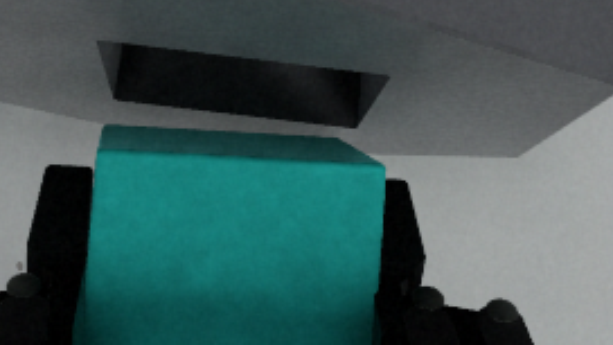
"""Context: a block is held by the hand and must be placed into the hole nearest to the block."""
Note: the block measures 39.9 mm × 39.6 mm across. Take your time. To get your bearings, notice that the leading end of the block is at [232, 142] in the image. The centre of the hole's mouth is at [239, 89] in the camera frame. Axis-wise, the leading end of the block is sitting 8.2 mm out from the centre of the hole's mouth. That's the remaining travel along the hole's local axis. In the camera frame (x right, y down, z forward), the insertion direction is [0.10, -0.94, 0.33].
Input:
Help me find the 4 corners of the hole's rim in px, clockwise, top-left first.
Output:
[95, 39], [391, 75], [356, 128], [113, 100]

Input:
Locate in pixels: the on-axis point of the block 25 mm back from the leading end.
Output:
[220, 309]

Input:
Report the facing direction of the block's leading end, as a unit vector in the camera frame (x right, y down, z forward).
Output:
[0.07, -0.99, 0.07]

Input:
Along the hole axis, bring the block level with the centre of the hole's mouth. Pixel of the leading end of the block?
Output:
[239, 89]

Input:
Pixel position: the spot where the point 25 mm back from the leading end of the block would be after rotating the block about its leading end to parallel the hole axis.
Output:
[211, 313]

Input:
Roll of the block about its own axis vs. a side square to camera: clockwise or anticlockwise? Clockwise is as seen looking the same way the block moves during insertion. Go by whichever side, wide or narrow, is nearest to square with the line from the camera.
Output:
clockwise

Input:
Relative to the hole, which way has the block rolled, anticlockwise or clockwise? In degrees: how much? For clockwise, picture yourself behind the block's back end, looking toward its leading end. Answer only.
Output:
clockwise, 4.6°

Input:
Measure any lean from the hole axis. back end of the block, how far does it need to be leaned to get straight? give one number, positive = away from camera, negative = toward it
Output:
-15.1°

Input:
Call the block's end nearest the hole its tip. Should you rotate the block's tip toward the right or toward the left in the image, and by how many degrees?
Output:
Toward the right, 2.9°

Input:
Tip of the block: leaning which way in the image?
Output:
Left
